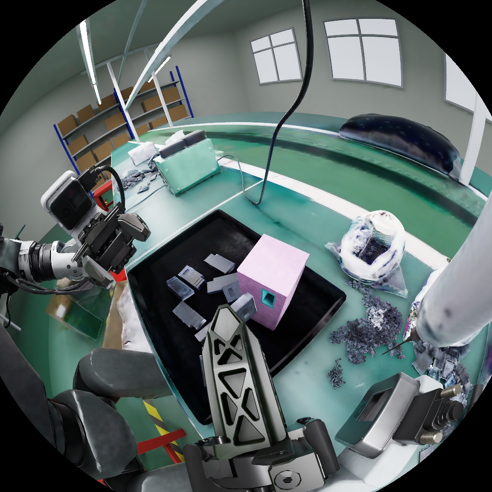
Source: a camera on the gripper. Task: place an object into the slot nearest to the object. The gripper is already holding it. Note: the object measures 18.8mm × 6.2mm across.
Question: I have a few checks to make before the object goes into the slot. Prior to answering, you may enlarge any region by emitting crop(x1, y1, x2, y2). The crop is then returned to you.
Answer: crop(160, 260, 290, 390)
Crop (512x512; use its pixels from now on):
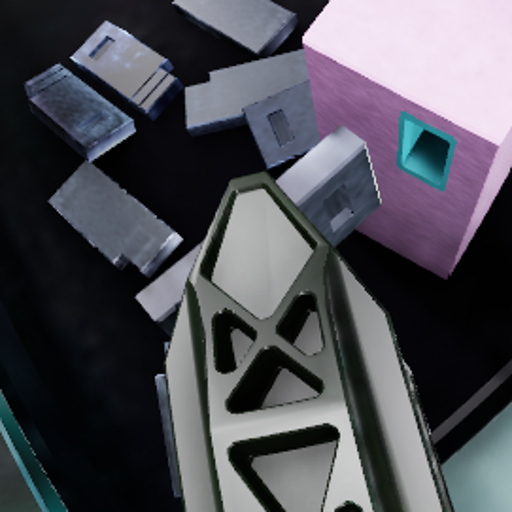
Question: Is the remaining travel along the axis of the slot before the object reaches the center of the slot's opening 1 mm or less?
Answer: no
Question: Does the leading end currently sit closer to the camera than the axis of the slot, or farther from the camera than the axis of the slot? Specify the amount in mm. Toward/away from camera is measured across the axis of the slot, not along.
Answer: 0 mm
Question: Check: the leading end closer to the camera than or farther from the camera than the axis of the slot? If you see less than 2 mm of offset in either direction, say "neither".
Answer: neither
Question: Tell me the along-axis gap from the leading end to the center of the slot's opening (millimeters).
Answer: 7 mm
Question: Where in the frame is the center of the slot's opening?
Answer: (424, 154)
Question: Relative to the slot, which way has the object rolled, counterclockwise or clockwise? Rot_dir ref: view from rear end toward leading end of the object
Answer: counterclockwise
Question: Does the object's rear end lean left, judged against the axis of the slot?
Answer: yes
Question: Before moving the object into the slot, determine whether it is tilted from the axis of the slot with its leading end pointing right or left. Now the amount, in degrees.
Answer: right, 13.5°
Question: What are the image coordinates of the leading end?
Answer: (362, 165)
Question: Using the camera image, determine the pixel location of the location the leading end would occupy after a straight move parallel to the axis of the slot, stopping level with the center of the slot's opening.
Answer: (385, 130)
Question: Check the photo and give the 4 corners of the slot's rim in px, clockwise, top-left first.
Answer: (404, 118), (450, 142), (440, 186), (401, 165)
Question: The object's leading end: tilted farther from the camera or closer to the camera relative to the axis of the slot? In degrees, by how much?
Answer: farther, 1.0°
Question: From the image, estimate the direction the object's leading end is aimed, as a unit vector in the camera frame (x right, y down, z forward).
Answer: [0.72, -0.54, 0.45]
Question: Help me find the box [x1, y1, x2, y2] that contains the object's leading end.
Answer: [339, 123, 383, 204]
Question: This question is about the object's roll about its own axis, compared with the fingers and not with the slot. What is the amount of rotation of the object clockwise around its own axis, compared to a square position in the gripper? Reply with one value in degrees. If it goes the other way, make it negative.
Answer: -2.9
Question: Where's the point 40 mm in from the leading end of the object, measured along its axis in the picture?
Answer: (175, 326)
